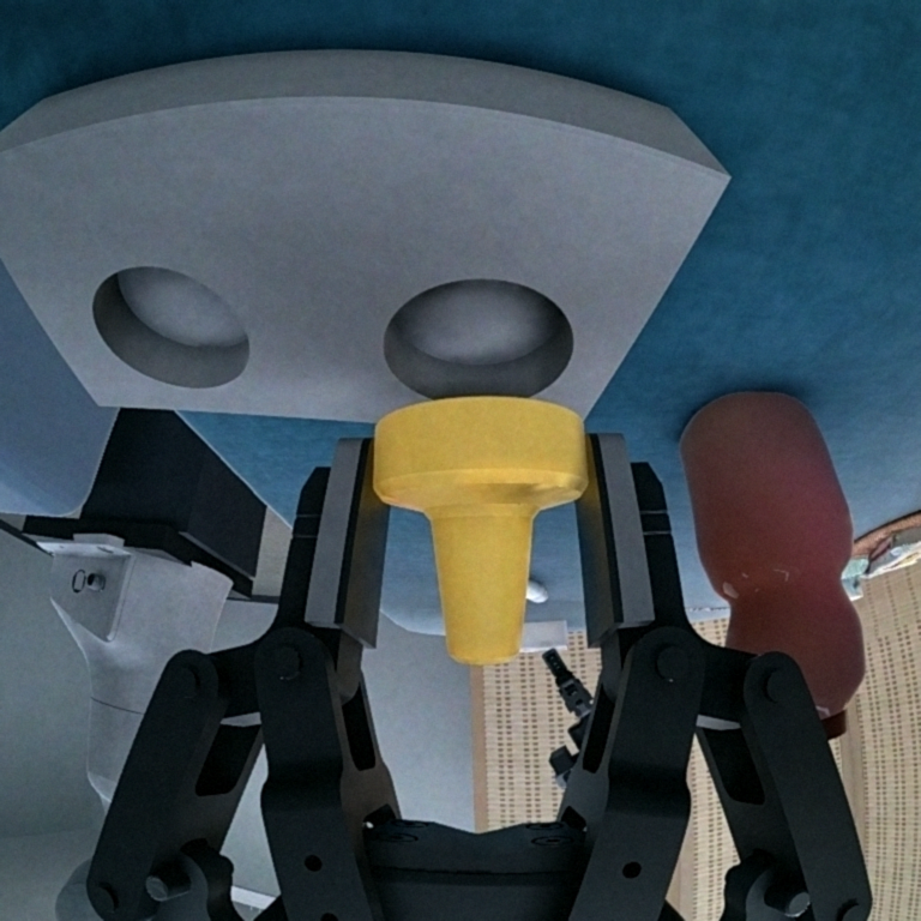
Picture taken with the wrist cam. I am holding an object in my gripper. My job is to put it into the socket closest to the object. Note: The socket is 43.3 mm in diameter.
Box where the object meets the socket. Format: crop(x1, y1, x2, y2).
crop(190, 200, 750, 760)
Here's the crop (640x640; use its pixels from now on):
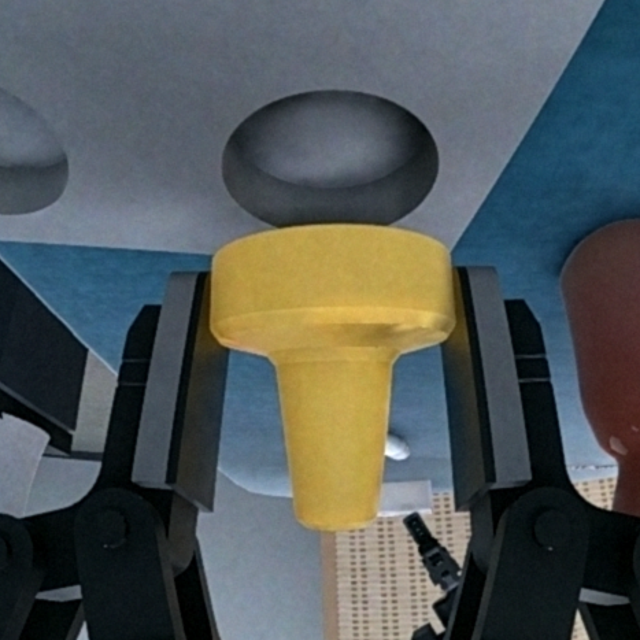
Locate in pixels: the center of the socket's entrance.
(331, 173)
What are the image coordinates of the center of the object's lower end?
(331, 261)
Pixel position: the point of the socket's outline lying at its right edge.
(440, 173)
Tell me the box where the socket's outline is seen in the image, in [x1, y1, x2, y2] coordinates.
[221, 89, 438, 236]
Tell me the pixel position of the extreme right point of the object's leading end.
(449, 259)
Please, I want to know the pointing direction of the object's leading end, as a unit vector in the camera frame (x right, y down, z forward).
[-0.01, -0.98, 0.19]
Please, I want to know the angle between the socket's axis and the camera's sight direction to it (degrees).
48.6 degrees
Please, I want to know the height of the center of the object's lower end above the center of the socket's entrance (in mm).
20.3 mm
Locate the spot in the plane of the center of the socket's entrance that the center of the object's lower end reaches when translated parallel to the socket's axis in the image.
(330, 174)
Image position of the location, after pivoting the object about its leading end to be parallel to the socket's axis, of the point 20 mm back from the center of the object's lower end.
(333, 368)
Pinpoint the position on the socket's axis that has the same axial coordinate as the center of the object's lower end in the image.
(332, 260)
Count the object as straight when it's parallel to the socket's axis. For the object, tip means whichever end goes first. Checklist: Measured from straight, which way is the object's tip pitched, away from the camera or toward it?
The tip is pitched 17.2° toward the camera.
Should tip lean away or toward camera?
away
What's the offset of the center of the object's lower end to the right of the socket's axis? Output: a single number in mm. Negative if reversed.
-0.2
